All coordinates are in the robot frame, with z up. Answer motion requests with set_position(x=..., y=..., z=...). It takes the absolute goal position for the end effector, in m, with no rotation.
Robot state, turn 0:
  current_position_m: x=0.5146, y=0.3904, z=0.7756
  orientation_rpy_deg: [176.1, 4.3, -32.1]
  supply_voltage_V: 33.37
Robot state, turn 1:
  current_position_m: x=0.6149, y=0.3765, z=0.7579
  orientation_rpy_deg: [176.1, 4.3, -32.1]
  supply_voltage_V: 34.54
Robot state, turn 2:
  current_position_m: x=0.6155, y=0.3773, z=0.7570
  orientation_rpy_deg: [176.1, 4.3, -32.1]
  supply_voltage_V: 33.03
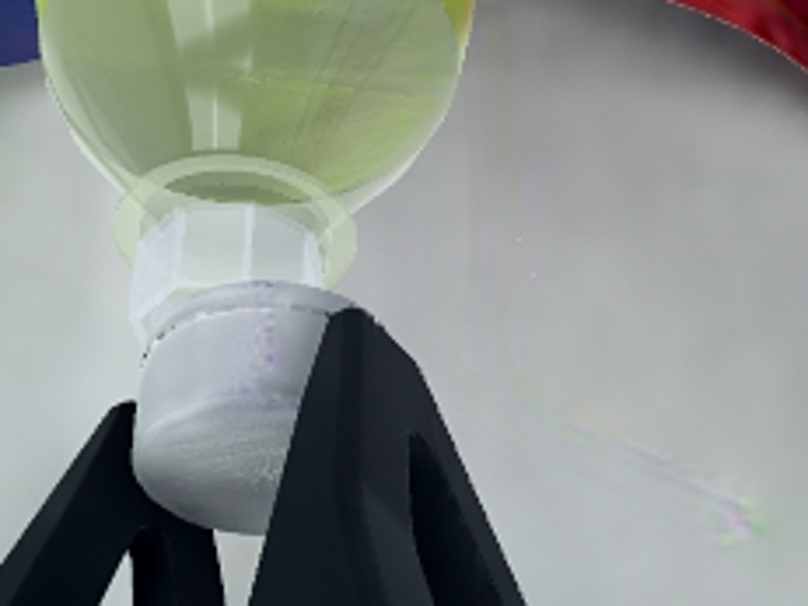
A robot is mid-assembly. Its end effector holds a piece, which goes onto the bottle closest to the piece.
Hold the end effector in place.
set_position(x=0.6155, y=0.3773, z=0.7570)
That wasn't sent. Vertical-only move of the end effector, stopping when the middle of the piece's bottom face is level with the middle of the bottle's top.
set_position(x=0.6155, y=0.3773, z=0.7530)
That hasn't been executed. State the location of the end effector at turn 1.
x=0.6149, y=0.3765, z=0.7579
